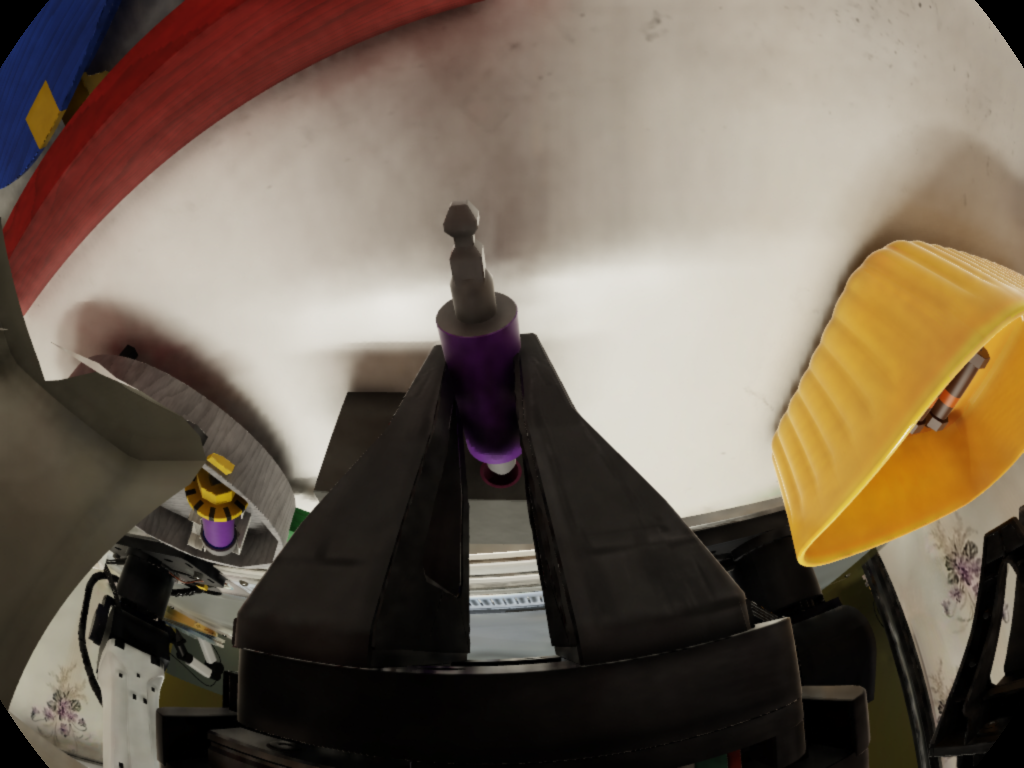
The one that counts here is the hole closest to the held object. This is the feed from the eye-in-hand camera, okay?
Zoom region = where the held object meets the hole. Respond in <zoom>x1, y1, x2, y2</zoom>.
<zoom>420, 400, 560, 540</zoom>
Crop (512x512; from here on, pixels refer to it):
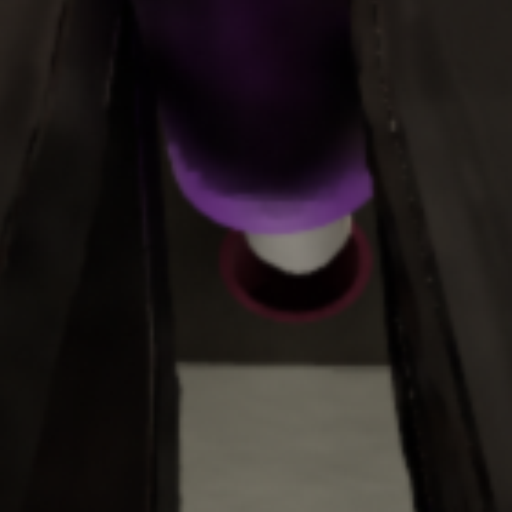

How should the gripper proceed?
Swing the held object's back end 6° right, pivoting on its leading end. Move the held object 3 mm to the far side. Then guide it straight in.
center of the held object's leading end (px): (301, 244)
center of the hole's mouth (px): (295, 258)
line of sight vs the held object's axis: 35°
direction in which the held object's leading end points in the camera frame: [0.08, 0.72, 0.69]
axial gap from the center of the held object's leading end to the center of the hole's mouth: 6 mm
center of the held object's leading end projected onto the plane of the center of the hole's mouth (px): (300, 283)
